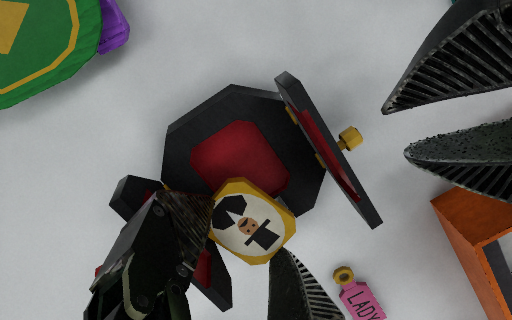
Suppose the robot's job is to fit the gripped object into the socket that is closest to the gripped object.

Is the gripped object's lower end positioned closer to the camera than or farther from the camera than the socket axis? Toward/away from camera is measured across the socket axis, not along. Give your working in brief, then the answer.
Leading end at (247, 219), socket at (241, 169)
Gap along the axis ≈ 4.3 mm
Pushed straight in, it lands at (246, 214)
Its miss has a component of 45.0 px farther from the camera
Scale that way ≈ 1.53 px/mm
Offset = 45.0 / 1.53 = 29.4 mm
=> Farther
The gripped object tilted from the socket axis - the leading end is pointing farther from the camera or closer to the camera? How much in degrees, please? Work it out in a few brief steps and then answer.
Leading end at (247, 219)
10 mm back along its center line: (247, 228)
If it were straight, that would be at (248, 230)
The difference has a component of 2.0 px closer to the camera
At about 1.49 px/mm, that's 2.0 / 1.49 = 1.3 mm
Its rear end leans asin(1.3 / 10) = 7° that way, so its leading end points farther from the camera
=> 7° farther
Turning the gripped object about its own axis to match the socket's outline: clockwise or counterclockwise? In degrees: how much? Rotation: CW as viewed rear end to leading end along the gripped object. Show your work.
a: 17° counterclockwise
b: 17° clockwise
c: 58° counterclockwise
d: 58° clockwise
Across its leading end, its midline runs from (212, 195) to (279, 241)
Matched to the socket, that would run from (222, 187) to (269, 249)
So it's rolled about 17° counterclockwise
=> b
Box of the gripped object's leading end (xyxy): [191, 169, 301, 264]
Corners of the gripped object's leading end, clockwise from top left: (234, 169), (301, 218), (258, 264), (191, 219)
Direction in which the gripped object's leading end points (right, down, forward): [-0.07, -0.34, 0.94]
